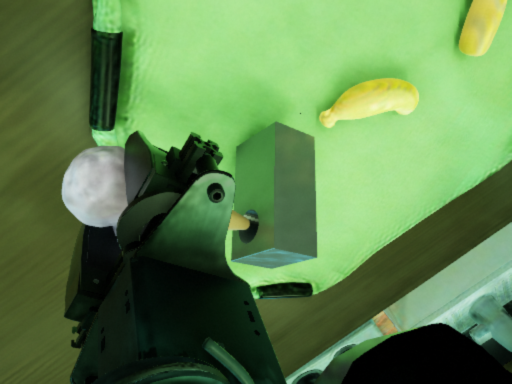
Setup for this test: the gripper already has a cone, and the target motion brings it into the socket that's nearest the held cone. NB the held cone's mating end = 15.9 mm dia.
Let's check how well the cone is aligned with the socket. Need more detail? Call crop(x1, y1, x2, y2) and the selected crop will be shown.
crop(200, 170, 300, 270)
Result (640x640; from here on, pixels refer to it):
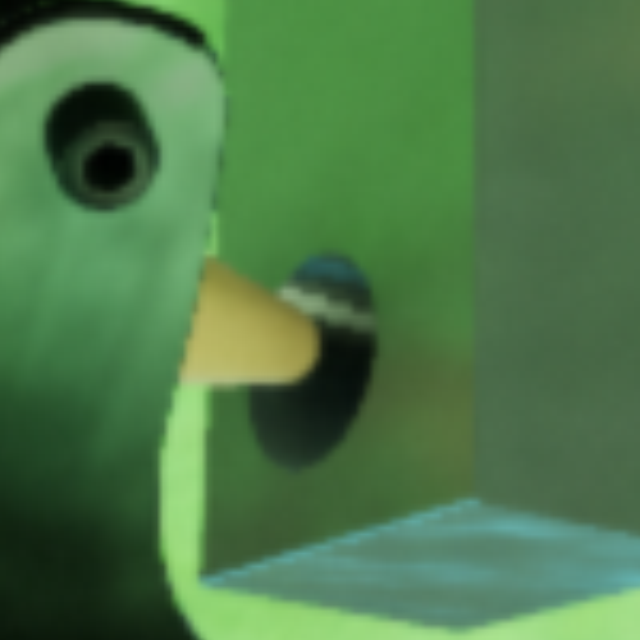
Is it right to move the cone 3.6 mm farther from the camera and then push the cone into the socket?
Not yet. Tilt the cone's rear end 3 degrees farther from the camera, pivoting on its leading end. Then make that move, and guide it straight in.
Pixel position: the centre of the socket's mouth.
[310, 360]
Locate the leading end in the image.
[310, 351]
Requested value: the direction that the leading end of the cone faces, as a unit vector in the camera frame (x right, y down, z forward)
[0.78, 0.25, 0.58]
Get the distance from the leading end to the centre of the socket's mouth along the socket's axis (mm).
2.5 mm
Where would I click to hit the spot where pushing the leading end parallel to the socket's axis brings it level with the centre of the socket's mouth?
[335, 357]
